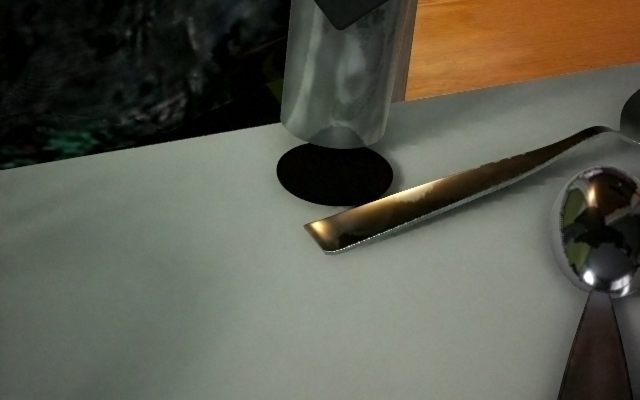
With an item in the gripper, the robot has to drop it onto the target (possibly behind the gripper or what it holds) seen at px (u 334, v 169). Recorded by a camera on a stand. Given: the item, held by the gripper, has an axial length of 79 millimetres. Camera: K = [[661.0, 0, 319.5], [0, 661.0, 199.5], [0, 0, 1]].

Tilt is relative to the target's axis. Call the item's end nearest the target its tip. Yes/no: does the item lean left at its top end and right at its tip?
no
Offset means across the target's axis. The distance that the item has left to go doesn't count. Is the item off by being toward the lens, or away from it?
Away from the lens, 22.0 mm.
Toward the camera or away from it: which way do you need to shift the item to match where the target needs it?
Toward
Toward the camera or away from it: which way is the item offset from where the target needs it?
Away
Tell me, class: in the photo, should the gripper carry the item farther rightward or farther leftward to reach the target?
It should carry it farther rightward.
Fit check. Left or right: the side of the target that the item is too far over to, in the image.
Left
